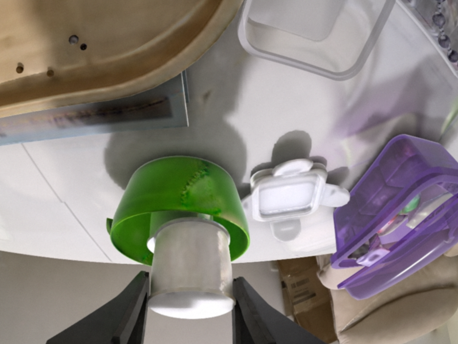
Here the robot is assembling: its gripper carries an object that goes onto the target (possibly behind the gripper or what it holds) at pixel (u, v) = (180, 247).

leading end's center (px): (191, 239)
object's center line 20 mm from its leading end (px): (191, 267)
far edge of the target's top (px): (180, 260)
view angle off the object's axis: 56.7 degrees
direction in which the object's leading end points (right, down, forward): [0.00, -0.65, 0.76]
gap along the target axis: 4 mm
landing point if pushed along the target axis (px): (192, 234)
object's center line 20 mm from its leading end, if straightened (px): (191, 268)
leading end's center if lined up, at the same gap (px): (180, 252)

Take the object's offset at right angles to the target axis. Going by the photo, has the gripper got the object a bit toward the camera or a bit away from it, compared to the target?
A bit toward the camera, 22 mm.

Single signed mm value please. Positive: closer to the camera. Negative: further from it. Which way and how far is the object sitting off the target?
22

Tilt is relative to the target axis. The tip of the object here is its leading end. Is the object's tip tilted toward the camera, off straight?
No.

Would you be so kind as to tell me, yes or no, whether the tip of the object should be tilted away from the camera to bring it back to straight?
No

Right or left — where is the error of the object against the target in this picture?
Right
